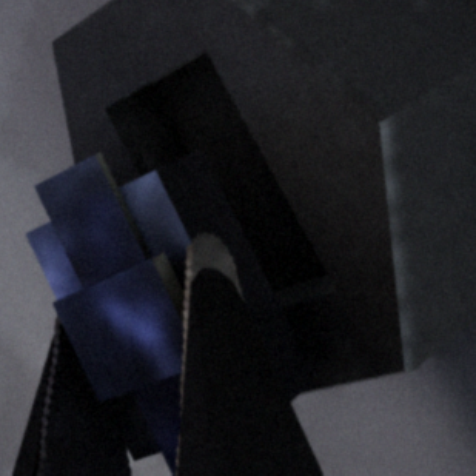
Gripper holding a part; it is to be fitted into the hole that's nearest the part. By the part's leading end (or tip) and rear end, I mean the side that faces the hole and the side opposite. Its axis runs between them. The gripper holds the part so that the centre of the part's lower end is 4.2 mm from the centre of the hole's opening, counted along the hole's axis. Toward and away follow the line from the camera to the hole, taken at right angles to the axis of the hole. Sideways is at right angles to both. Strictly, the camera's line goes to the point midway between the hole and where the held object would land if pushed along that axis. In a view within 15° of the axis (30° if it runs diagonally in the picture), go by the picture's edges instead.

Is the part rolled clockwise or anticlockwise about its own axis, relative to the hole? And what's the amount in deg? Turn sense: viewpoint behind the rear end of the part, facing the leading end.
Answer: 0°
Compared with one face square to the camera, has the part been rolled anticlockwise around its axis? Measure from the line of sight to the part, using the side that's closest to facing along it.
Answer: No
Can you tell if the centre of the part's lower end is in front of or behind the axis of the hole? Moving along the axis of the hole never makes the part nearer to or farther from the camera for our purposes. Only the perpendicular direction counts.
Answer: Behind
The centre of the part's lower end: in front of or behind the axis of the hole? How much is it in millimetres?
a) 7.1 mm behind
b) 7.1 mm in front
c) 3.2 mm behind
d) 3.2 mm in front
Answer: a
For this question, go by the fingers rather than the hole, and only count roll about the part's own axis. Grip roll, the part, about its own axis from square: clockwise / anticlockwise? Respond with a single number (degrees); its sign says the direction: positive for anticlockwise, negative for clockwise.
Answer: -1
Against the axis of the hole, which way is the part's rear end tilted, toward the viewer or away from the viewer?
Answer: Toward
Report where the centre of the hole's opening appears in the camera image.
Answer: (213, 194)
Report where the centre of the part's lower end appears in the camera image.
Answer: (189, 290)
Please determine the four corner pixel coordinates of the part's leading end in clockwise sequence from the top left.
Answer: (73, 209), (201, 147), (316, 379), (177, 425)
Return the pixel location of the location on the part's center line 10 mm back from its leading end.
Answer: (138, 323)
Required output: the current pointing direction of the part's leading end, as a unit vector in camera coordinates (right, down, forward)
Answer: [0.56, -0.18, 0.81]
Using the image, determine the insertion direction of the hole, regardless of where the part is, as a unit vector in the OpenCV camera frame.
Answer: [0.73, -0.34, 0.60]
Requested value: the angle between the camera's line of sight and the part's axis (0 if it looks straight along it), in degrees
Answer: 37
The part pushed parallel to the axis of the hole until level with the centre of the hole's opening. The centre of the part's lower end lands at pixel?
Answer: (215, 273)
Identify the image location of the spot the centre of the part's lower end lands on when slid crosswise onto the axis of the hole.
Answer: (186, 210)
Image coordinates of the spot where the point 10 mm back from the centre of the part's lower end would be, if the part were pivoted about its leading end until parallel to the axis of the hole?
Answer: (121, 335)
